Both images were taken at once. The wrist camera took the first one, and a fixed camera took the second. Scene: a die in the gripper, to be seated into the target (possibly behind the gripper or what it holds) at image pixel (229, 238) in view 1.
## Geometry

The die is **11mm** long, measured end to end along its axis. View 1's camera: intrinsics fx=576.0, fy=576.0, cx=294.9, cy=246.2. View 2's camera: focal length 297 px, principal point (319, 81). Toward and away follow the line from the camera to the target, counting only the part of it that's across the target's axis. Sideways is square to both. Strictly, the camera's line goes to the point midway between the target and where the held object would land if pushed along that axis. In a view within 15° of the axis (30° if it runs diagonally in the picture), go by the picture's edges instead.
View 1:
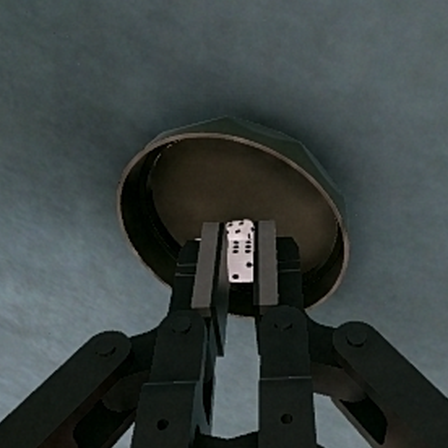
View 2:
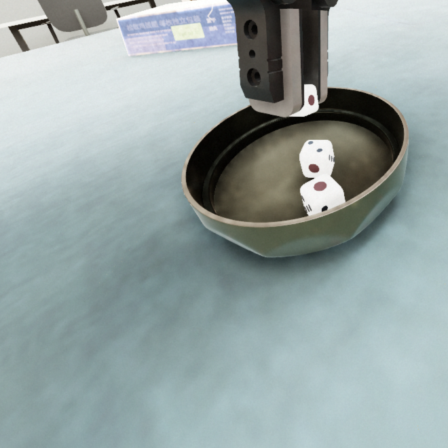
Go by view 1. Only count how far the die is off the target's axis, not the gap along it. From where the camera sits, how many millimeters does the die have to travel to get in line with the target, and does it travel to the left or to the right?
6 mm, to the left
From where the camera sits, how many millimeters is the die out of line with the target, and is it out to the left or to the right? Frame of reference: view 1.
6 mm, to the right
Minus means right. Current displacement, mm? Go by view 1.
-6 mm
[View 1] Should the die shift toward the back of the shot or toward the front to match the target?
Toward the back
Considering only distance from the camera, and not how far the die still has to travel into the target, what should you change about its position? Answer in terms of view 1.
Move it farther from the camera
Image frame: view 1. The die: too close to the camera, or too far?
Too close
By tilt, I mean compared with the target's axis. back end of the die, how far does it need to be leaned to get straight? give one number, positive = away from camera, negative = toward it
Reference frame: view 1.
+13°
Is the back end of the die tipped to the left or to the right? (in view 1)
right
